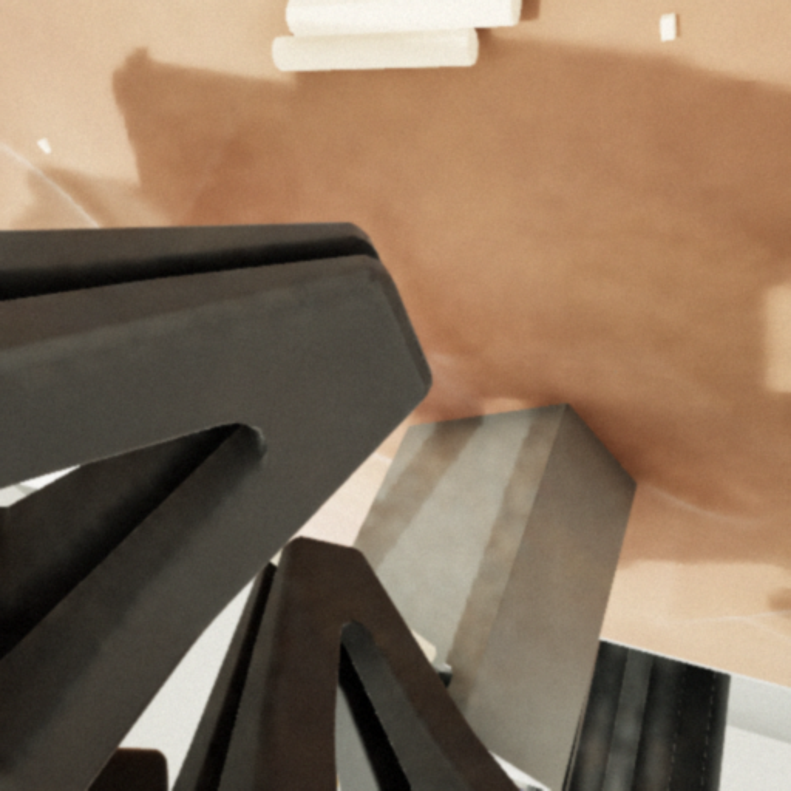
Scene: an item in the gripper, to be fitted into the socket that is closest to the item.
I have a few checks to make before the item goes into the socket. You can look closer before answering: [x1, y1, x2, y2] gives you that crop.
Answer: [360, 610, 520, 770]
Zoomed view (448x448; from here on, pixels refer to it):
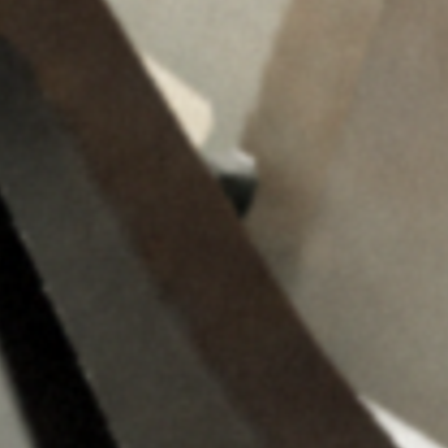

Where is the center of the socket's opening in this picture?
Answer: (214, 196)

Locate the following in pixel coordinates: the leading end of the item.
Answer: (186, 134)

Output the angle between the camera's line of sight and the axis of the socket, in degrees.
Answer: 45

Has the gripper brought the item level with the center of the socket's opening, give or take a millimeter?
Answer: No

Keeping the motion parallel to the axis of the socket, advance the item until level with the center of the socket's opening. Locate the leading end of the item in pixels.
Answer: (235, 168)

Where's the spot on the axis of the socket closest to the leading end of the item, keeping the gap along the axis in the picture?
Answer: (165, 162)
